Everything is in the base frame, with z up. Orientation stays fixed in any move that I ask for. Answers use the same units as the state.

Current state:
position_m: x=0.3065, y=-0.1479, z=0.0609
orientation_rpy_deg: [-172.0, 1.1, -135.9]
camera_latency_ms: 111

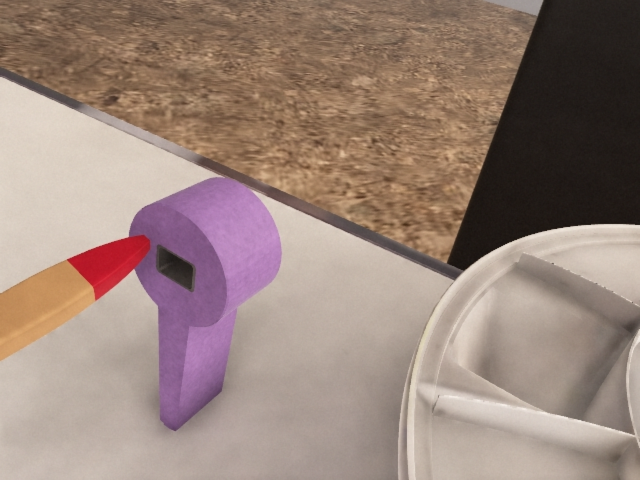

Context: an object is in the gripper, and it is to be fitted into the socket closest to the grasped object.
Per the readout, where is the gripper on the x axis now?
0.3065
